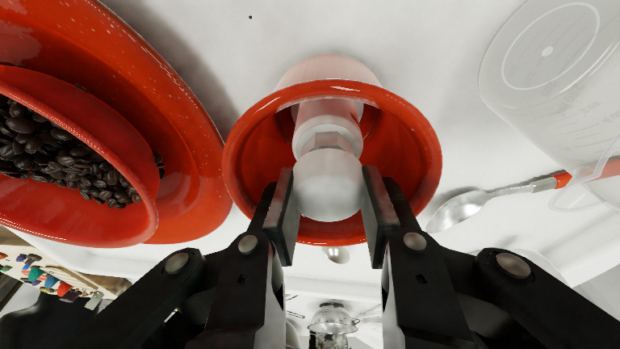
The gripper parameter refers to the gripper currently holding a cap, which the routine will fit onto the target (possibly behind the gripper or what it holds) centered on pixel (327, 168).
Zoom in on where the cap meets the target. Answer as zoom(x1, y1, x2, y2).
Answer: zoom(290, 130, 390, 230)
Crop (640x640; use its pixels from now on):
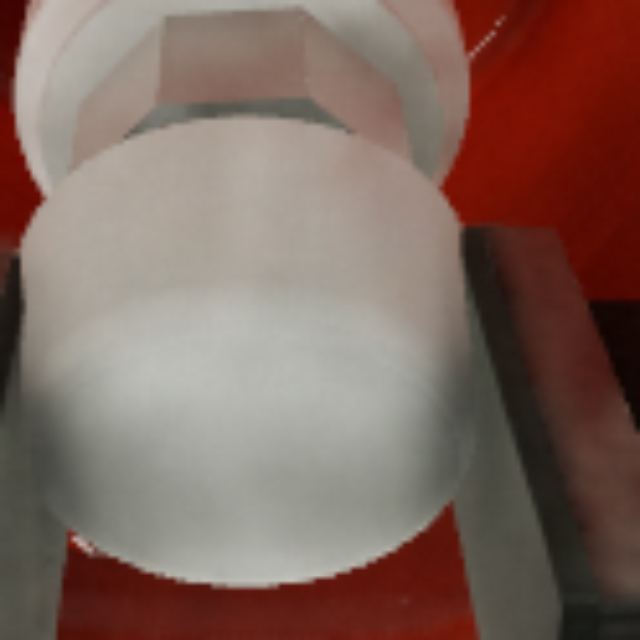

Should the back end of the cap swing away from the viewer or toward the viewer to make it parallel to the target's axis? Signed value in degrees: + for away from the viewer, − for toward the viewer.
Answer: -6

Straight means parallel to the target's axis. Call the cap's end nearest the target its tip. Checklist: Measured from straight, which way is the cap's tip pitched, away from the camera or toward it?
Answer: The tip is pitched 6° toward the camera.

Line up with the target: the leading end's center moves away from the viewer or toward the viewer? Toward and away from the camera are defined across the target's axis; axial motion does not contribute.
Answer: Toward

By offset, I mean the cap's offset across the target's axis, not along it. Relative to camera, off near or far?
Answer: Far

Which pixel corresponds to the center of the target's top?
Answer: (243, 245)

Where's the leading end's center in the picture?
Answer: (240, 290)

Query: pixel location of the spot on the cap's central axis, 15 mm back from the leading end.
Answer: (244, 462)

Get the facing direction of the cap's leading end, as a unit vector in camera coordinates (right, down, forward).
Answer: [0.04, -0.73, 0.68]

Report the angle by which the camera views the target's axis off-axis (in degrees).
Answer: 39°

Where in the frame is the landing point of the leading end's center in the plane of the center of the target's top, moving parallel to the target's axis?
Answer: (240, 261)

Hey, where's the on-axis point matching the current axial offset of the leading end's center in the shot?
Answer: (244, 274)

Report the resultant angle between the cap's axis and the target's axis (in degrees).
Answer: 6°
